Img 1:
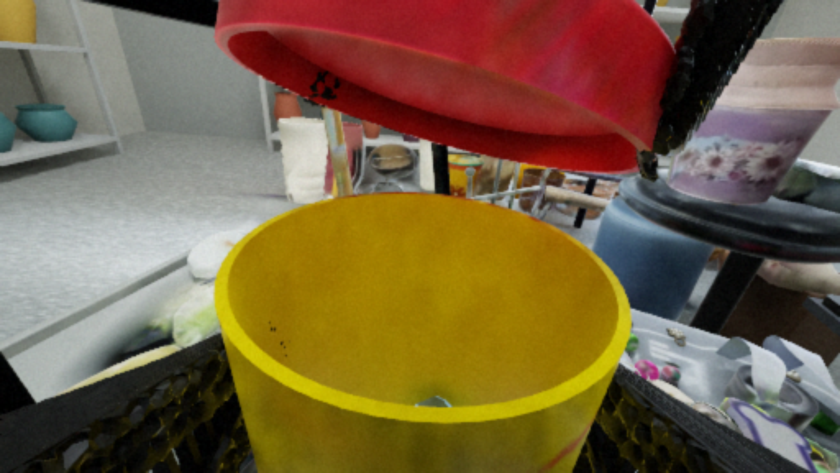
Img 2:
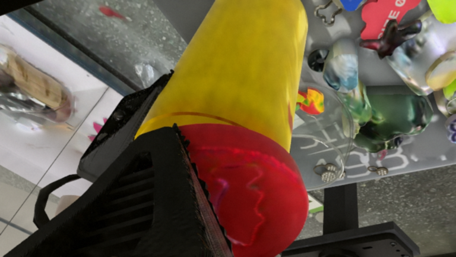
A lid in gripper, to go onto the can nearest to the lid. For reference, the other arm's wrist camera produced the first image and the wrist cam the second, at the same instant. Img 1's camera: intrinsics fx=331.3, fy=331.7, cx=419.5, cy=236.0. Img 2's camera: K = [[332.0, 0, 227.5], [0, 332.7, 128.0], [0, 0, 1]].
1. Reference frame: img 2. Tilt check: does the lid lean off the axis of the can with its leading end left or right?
left

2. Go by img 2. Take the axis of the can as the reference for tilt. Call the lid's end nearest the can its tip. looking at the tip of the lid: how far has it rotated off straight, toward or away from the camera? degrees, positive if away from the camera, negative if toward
+11.9°

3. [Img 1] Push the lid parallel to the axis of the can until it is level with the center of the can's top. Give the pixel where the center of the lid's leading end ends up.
(426, 225)

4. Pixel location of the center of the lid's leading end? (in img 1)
(435, 123)

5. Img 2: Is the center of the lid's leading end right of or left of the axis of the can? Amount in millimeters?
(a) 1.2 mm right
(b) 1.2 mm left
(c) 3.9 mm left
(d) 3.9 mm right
d

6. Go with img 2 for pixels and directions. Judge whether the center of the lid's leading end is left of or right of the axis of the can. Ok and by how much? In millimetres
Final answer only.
right, 3.9 mm

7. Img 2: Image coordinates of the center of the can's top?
(207, 169)

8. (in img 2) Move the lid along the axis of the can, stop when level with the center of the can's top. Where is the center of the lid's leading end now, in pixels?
(219, 156)

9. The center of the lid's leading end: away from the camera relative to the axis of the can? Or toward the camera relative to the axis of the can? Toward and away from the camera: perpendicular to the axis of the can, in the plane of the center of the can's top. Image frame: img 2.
toward

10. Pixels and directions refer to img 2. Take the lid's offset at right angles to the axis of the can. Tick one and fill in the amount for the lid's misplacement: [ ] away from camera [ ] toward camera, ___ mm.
Toward camera, 13.7 mm

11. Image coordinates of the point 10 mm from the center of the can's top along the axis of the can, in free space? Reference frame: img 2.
(202, 184)

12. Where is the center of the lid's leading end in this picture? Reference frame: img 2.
(206, 200)

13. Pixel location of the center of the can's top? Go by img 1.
(425, 250)

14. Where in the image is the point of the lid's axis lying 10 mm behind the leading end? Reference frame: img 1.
(447, 78)

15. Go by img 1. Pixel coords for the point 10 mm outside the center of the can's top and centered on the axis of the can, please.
(428, 209)
